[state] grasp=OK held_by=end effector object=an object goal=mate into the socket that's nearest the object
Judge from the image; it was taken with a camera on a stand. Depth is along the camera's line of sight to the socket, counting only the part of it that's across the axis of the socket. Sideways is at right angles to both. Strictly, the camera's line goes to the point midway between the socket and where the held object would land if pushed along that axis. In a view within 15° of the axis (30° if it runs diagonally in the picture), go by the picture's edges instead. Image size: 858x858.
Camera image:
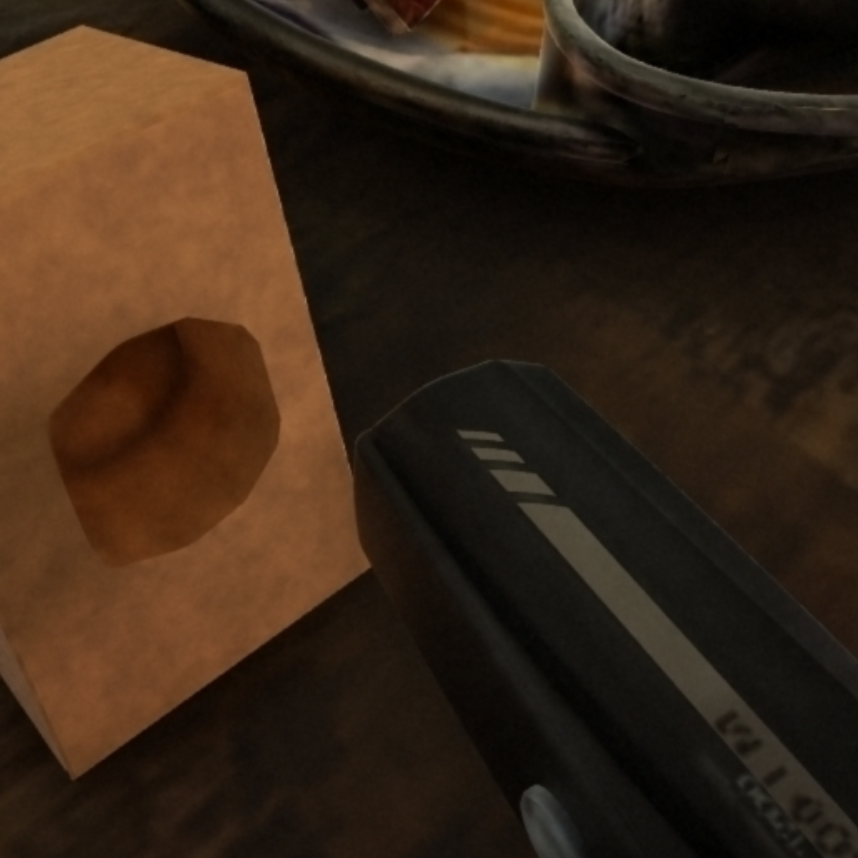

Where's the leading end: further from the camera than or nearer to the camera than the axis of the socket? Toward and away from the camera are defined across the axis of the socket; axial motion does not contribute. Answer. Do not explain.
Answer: further
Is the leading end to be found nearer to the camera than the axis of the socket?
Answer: no
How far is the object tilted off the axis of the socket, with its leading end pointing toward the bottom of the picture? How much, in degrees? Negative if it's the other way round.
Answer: -17
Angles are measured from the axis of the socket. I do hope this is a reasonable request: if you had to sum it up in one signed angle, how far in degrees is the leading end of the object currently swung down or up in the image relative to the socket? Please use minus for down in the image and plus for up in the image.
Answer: +17°
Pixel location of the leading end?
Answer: (436, 446)
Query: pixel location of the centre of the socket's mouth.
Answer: (167, 441)
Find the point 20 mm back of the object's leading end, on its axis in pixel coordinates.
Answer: (548, 583)
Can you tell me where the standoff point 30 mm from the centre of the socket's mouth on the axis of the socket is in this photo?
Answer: (312, 560)
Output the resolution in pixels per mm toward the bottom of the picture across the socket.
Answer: 8.4
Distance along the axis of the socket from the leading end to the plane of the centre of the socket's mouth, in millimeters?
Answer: 24.6 mm
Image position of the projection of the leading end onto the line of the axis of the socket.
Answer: (282, 536)
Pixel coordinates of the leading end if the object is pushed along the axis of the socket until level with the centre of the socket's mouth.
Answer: (309, 369)
